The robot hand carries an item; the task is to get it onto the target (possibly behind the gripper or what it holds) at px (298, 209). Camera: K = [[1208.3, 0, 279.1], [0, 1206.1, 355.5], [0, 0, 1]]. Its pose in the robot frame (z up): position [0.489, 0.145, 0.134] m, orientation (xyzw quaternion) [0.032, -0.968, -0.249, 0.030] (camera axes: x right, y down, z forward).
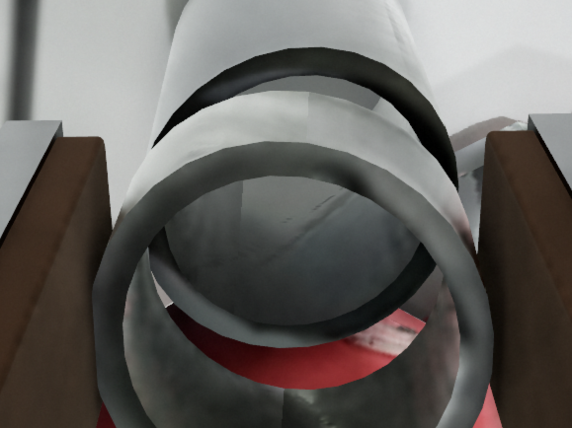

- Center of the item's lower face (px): (295, 256)
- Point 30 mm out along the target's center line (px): (328, 409)
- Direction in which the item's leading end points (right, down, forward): [0.02, -0.36, 0.93]
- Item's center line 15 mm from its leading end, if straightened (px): (307, 351)
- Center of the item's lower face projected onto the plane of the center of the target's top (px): (292, 231)
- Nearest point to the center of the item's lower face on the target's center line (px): (302, 232)
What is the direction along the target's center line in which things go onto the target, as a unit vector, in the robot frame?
[0.00, 0.00, -1.00]
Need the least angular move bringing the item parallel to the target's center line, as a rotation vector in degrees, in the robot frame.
[-7, -4, 0]
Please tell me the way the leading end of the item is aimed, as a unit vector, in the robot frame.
[-0.07, 0.13, -0.99]
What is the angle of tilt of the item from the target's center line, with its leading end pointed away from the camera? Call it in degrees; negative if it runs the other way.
8
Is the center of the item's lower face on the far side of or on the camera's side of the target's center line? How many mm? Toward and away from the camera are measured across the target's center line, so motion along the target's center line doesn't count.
Far side, 1.8 mm
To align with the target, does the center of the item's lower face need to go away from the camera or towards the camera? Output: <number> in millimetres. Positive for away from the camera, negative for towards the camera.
-1.8
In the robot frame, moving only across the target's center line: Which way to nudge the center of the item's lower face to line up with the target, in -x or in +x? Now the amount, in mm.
-x, 0.4 mm
